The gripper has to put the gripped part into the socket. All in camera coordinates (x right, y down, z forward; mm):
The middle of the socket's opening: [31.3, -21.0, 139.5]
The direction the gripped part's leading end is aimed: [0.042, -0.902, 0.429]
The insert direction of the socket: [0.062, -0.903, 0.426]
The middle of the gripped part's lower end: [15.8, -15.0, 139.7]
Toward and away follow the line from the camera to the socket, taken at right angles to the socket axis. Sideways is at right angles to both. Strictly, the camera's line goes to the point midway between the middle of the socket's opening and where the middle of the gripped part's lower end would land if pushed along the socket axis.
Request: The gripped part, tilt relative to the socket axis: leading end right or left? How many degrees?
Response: Left, 1°

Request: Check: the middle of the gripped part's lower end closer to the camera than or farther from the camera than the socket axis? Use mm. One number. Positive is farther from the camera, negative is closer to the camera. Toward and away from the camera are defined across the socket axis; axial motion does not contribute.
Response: 0.3

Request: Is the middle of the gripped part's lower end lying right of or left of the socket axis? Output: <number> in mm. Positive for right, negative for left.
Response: -15.4
